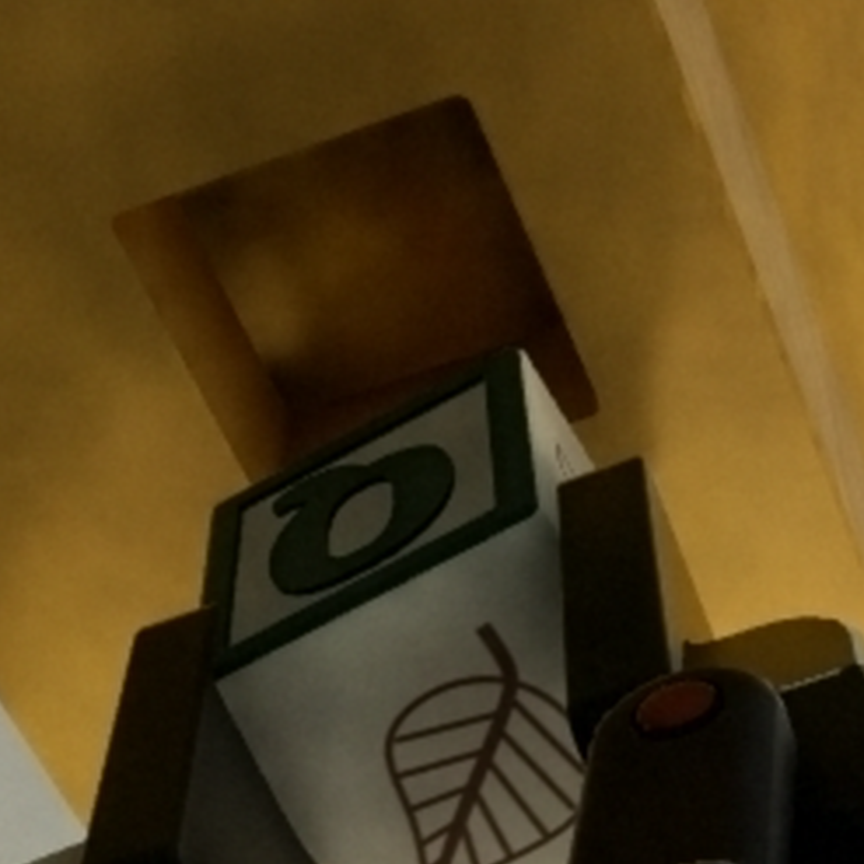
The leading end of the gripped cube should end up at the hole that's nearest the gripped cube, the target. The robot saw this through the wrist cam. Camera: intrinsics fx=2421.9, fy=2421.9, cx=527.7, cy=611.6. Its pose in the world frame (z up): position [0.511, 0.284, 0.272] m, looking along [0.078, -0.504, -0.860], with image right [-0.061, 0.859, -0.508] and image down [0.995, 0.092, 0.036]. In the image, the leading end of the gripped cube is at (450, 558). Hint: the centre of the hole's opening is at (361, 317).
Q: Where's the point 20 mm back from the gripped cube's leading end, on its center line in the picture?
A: (456, 680)

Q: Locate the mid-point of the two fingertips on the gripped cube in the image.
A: (436, 643)

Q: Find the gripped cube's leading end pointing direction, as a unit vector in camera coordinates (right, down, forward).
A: [-0.05, -0.50, 0.86]

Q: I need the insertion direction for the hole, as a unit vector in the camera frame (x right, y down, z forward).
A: [0.03, -0.60, 0.80]

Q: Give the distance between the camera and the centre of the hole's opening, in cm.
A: 21.4 cm

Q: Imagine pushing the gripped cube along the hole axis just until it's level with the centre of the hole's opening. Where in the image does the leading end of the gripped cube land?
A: (459, 458)

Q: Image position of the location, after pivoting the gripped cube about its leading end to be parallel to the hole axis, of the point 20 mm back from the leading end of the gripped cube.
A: (437, 705)

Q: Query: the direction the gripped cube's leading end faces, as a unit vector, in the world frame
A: [-0.43, -0.53, -0.73]

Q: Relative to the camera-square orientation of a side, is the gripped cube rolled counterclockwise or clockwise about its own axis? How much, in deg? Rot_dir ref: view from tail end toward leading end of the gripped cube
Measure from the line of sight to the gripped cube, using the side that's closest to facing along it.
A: 28° counterclockwise

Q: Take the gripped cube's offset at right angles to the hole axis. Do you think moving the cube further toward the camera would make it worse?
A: No

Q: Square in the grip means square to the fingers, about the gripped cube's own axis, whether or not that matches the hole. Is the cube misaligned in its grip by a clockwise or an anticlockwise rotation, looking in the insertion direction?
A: Anticlockwise

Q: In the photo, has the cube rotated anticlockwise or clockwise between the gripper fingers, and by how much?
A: It has rotated 9° anticlockwise between the fingers.

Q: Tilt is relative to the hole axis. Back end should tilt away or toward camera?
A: away

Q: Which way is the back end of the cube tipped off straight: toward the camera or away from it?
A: The back end is tipped toward the camera.

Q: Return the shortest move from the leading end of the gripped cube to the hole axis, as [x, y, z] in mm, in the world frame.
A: [-11.9, -3.9, 11.3]

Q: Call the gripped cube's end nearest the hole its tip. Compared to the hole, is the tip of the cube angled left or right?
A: Left.

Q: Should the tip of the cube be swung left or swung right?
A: It should be swung right.

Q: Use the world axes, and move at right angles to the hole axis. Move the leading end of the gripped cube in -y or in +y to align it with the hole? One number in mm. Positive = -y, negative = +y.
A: 4

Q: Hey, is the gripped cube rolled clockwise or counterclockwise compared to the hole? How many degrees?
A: 8° counterclockwise

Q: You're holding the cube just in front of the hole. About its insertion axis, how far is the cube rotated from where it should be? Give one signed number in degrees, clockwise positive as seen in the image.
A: -8°
